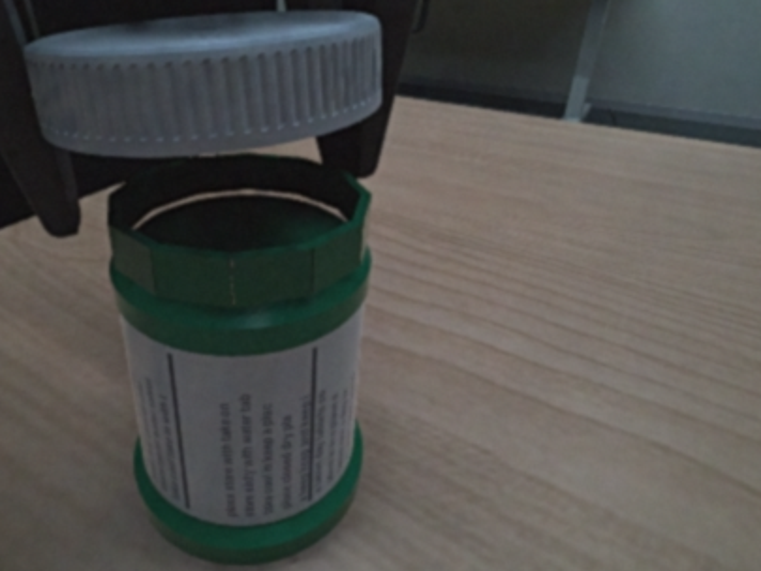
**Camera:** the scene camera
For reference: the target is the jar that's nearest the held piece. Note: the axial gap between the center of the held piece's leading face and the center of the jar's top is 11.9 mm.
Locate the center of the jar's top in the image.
(241, 193)
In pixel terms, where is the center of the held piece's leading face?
(216, 104)
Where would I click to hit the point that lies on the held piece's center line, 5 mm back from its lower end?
(211, 63)
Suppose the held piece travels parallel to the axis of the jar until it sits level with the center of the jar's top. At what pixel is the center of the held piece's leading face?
(221, 191)
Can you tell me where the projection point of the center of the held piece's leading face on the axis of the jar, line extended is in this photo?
(238, 106)
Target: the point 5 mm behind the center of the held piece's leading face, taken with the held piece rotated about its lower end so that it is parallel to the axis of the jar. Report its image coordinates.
(214, 63)
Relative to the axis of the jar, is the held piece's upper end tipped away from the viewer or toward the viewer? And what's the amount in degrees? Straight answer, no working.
1° away
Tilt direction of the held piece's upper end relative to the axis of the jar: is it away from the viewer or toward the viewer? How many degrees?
1° away
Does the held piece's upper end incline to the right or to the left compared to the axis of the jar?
Left
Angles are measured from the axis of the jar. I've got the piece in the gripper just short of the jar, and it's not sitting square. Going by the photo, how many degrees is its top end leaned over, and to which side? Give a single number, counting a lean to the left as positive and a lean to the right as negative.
4°
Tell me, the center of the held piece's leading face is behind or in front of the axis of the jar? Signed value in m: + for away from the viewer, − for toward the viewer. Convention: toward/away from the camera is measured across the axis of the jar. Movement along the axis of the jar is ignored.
0.001
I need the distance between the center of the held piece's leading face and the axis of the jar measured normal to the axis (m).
0.003
